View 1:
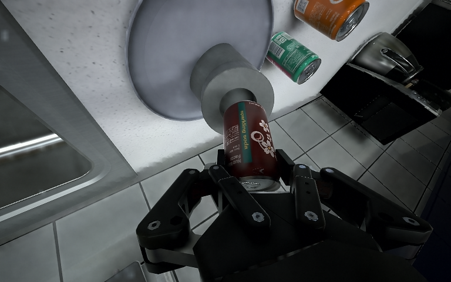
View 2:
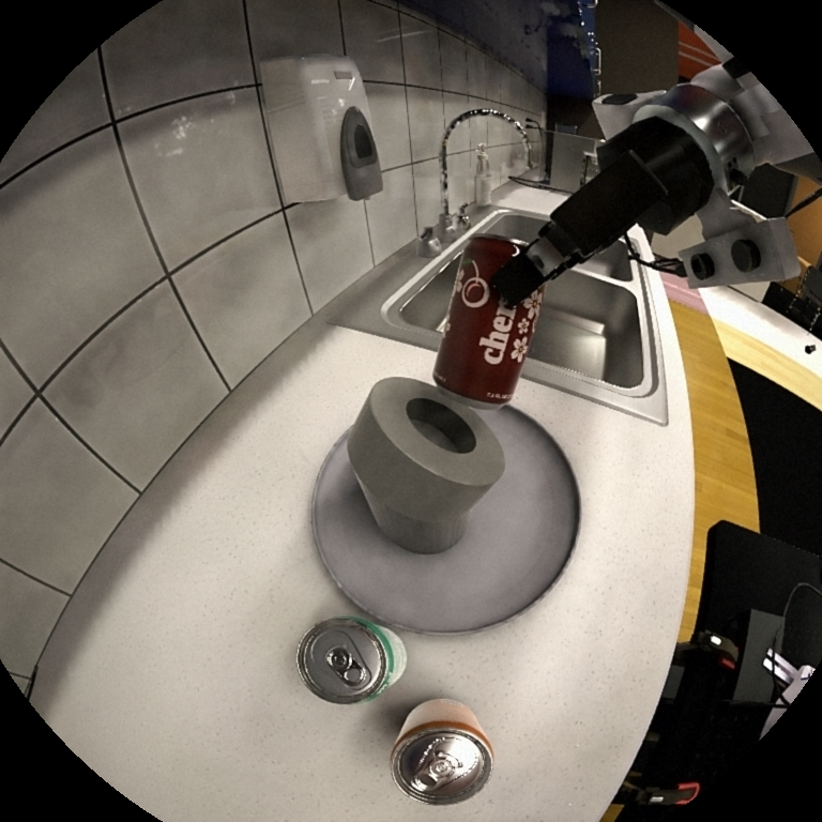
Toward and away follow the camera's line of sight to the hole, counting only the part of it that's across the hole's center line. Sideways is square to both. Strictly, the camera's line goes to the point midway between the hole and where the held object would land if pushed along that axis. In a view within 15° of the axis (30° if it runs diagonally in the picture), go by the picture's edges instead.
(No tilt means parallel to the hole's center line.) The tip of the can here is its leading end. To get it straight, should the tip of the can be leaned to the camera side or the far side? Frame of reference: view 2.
Lean it 5° to the far side.
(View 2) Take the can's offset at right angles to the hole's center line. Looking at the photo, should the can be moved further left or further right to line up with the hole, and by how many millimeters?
Further left, 4.8 mm
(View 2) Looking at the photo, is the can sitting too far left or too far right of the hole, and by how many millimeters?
Too far right, 4.8 mm
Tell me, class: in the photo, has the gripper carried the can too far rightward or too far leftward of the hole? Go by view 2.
It has carried it too far rightward.
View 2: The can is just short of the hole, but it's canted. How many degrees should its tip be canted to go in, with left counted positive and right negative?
+17°
